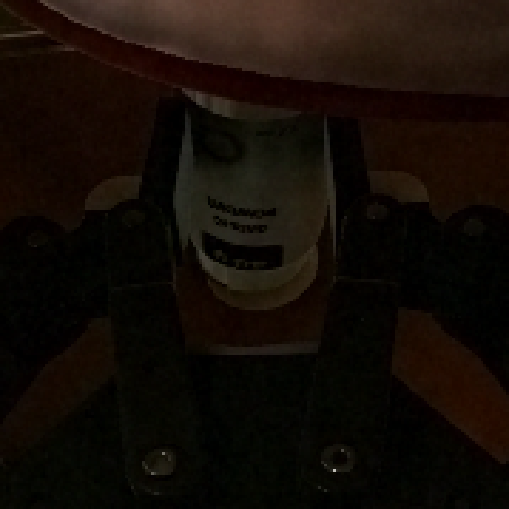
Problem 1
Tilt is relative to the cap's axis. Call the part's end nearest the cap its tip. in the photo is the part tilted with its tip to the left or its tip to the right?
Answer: left

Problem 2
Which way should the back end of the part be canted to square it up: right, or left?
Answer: It should be canted left.

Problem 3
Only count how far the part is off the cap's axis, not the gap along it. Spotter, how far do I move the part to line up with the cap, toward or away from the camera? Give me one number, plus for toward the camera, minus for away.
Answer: -5.4 mm

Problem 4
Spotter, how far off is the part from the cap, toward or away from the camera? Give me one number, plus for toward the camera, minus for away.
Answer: +5.4 mm

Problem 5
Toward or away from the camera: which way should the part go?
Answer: Away from the camera

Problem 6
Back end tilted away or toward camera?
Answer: toward

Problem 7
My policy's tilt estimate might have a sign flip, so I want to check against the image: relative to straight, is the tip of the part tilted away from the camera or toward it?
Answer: The tip is tilted away from the camera.
